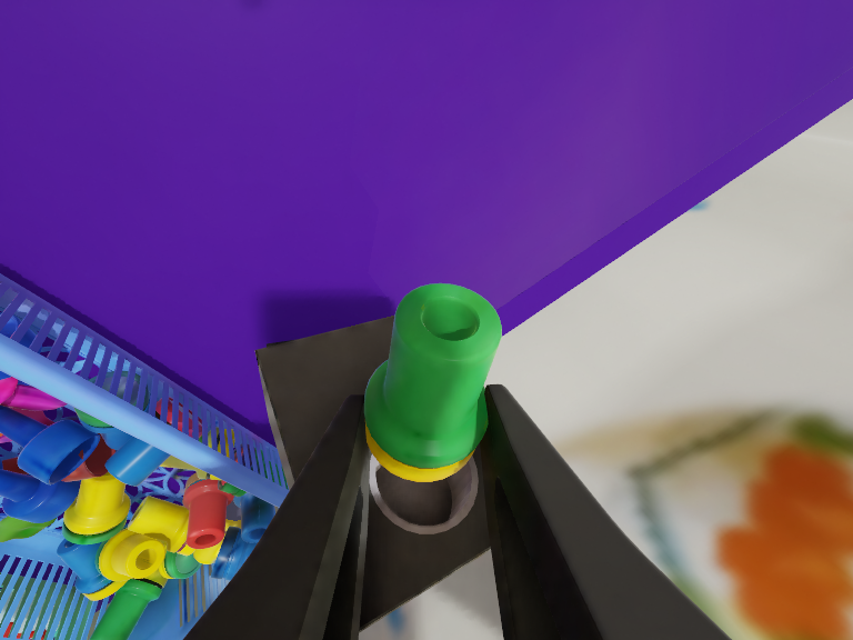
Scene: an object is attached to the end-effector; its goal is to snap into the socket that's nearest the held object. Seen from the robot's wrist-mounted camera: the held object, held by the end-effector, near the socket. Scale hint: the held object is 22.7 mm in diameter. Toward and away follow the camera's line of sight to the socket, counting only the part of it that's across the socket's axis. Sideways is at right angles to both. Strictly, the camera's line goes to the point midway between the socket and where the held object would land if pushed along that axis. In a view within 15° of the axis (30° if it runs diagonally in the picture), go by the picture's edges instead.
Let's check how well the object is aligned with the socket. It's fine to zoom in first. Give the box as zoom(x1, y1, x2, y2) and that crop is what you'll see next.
zoom(240, 280, 600, 640)
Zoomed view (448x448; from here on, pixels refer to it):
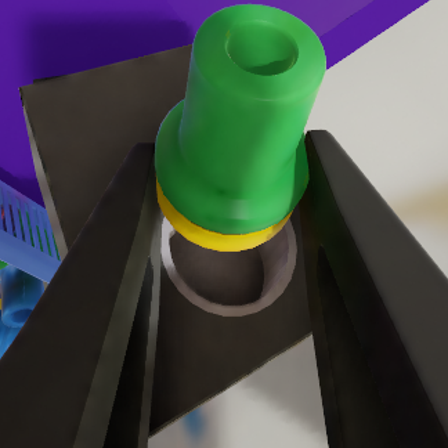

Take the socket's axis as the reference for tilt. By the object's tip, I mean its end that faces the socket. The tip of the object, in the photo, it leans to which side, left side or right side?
right

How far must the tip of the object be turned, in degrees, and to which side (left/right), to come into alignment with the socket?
4 degrees, left

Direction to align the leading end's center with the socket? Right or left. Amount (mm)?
5.1 mm right
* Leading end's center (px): [226, 181]
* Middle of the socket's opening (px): [230, 239]
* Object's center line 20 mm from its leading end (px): [245, 106]
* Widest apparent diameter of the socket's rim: 127 px
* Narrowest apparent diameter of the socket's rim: 117 px
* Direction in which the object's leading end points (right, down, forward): [-0.14, 0.68, 0.72]
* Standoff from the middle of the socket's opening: 21.8 mm
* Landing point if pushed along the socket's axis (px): [203, 232]
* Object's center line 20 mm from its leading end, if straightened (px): [256, 111]
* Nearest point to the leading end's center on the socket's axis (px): [257, 189]
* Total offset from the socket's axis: 5.2 mm
